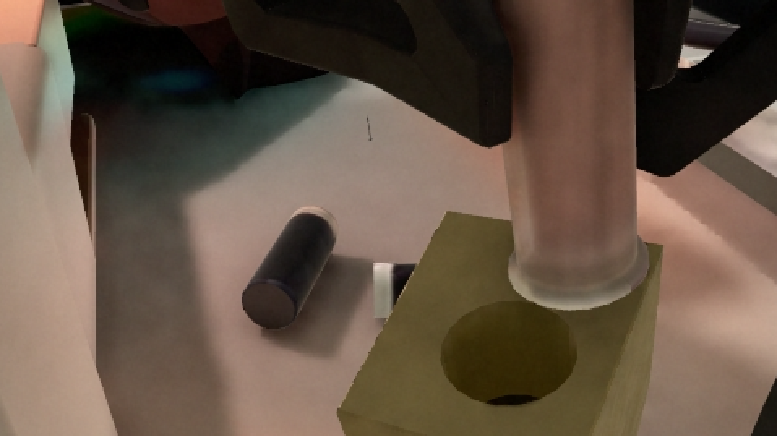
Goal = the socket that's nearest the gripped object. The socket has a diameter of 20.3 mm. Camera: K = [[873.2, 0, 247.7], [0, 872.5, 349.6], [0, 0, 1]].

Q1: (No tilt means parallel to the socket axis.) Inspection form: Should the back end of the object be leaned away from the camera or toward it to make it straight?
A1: The back end should be leaned 9° toward the camera.

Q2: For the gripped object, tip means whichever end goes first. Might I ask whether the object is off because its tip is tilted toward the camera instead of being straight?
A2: Yes

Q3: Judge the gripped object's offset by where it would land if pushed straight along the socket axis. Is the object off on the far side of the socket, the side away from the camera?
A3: Yes

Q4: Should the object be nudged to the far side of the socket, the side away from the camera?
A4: No

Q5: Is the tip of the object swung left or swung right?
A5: It's swung right.

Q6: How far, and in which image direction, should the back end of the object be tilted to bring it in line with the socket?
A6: 2° to the right

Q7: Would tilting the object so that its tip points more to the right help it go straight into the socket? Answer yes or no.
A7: no

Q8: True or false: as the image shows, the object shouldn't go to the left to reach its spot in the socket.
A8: False

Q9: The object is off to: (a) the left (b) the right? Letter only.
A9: b
